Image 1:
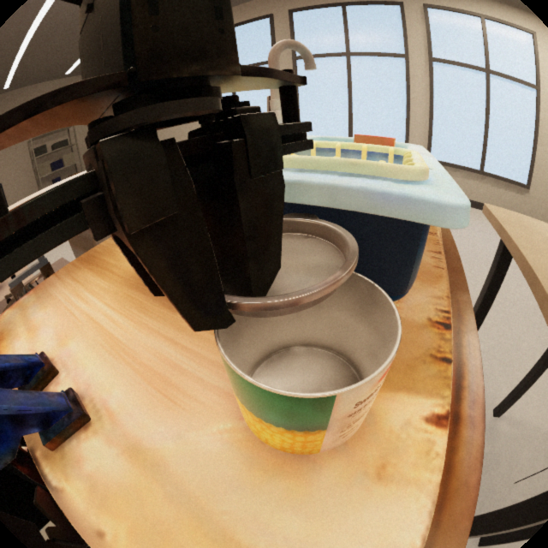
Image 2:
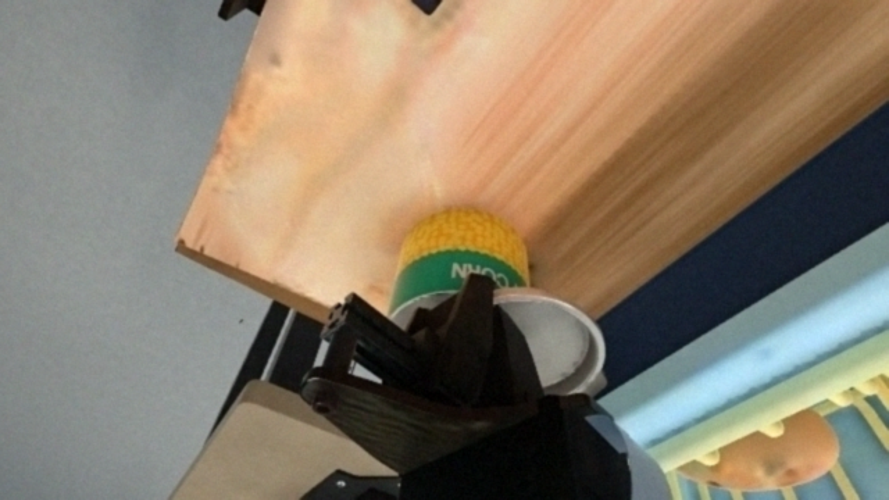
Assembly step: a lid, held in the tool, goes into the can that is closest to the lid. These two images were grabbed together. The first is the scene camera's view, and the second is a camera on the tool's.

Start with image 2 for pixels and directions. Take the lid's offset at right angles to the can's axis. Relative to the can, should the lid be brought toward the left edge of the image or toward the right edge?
It should be brought toward the left edge.
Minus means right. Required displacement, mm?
23 mm
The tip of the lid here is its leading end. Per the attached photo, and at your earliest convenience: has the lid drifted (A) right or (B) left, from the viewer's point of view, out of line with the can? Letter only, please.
A
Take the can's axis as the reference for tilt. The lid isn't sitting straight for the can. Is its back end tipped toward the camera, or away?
Toward
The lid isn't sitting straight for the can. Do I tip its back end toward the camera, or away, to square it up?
Away
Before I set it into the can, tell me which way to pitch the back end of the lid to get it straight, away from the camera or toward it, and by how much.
Away from the camera by 4°
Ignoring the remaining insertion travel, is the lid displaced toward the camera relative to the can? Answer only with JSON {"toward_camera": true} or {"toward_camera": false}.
{"toward_camera": true}
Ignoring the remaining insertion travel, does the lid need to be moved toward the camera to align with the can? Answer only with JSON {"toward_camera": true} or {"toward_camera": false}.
{"toward_camera": false}
